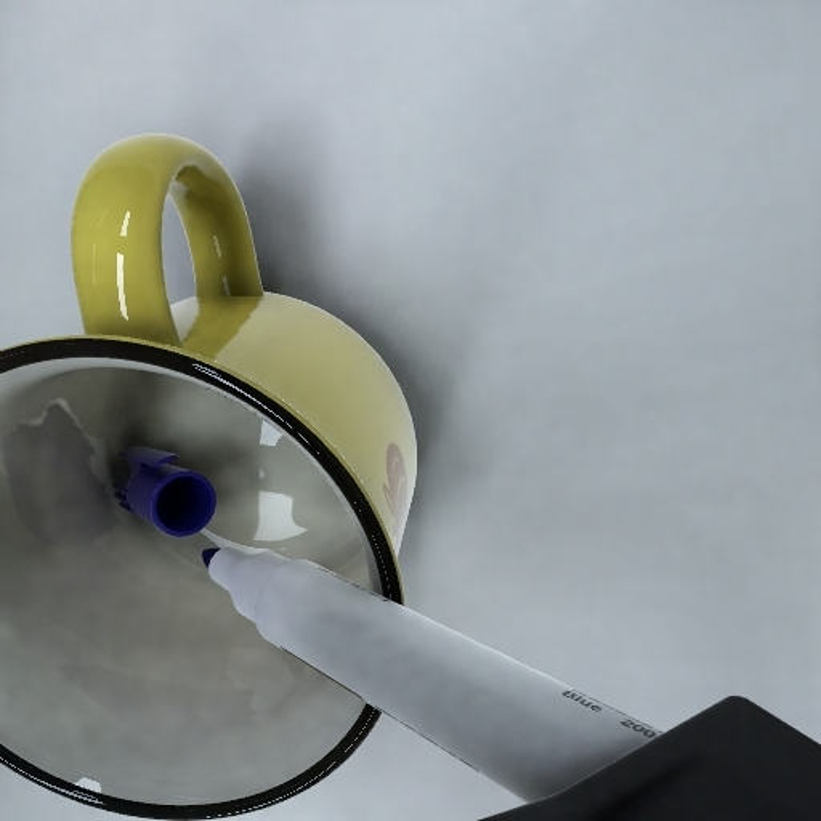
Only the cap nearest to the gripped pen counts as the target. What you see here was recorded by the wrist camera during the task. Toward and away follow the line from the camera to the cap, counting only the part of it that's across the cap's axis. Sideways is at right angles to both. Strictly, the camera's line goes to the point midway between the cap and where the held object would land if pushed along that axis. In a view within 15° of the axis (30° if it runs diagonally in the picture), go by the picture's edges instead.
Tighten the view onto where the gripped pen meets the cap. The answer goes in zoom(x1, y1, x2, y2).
zoom(80, 410, 330, 660)
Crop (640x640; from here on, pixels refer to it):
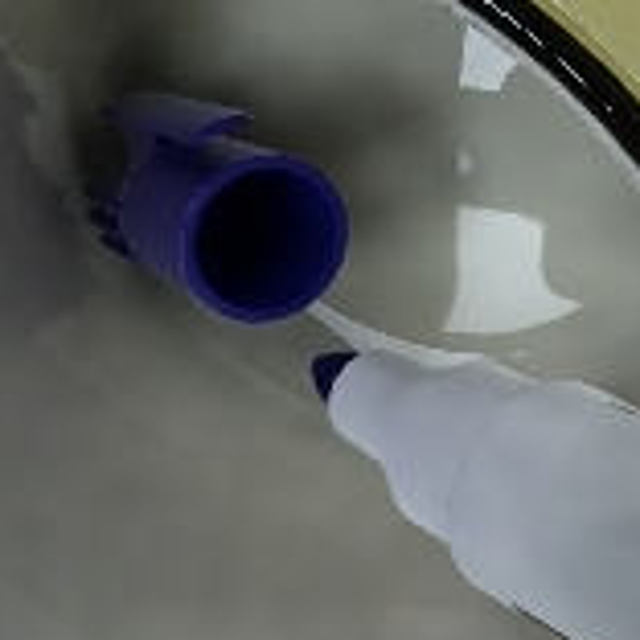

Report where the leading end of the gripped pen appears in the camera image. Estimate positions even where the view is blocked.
x=318, y=365

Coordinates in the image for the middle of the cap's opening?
x=266, y=239

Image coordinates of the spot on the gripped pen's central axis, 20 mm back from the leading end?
x=466, y=447

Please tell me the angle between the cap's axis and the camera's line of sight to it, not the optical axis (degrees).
20

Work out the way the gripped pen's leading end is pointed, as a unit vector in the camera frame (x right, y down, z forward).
[-0.73, -0.16, 0.66]

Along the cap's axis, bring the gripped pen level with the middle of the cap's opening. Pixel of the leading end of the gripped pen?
x=222, y=308

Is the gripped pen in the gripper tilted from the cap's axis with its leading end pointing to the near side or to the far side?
near side

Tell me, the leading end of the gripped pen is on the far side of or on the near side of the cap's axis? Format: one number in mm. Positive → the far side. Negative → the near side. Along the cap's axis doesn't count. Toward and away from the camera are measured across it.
-0.2

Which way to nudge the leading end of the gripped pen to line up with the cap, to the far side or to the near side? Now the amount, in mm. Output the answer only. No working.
0.2 mm to the far side
